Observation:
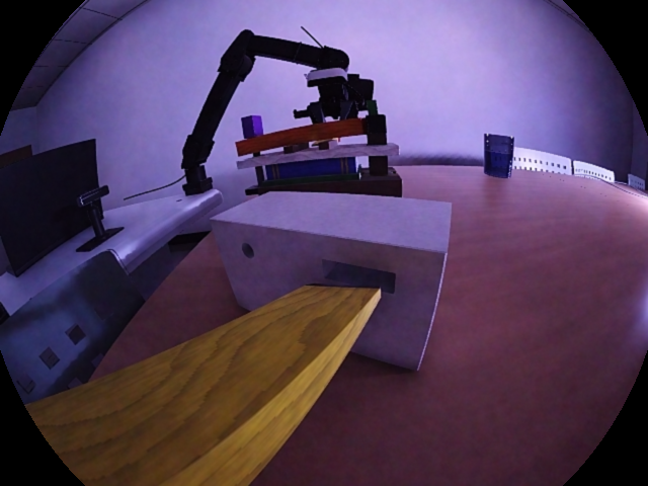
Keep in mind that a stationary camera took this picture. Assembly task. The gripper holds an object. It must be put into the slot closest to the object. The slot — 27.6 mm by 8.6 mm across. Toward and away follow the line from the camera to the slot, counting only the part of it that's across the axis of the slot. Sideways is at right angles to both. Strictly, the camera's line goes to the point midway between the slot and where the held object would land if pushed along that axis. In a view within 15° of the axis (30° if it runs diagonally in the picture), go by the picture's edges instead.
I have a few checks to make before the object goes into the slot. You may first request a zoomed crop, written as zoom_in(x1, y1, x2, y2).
zoom_in(160, 206, 440, 486)
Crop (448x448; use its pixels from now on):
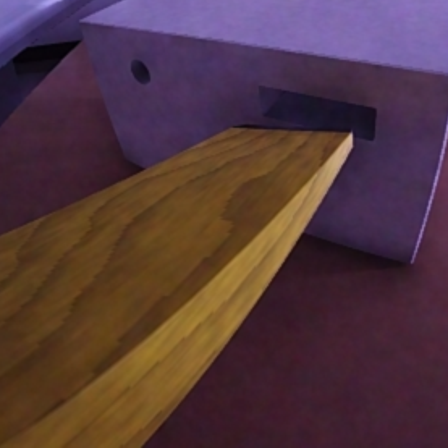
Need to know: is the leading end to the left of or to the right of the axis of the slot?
Left
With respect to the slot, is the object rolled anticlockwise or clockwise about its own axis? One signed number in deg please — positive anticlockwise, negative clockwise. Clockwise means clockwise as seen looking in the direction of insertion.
10
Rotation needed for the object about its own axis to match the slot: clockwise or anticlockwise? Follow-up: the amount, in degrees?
Clockwise, 10°
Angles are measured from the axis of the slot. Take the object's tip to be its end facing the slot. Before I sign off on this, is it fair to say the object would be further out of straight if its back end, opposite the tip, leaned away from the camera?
No
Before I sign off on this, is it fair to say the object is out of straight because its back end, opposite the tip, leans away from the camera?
No
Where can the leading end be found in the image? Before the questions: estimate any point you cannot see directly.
(297, 128)
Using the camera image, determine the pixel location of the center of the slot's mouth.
(314, 112)
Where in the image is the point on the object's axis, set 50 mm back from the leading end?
(112, 281)
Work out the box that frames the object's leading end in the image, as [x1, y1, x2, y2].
[245, 122, 354, 134]
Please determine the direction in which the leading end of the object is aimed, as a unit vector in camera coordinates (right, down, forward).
[0.46, -0.18, 0.87]
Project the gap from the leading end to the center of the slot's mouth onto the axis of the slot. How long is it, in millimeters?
6.9 mm
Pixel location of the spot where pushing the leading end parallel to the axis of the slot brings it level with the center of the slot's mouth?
(310, 111)
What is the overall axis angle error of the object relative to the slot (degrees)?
16°
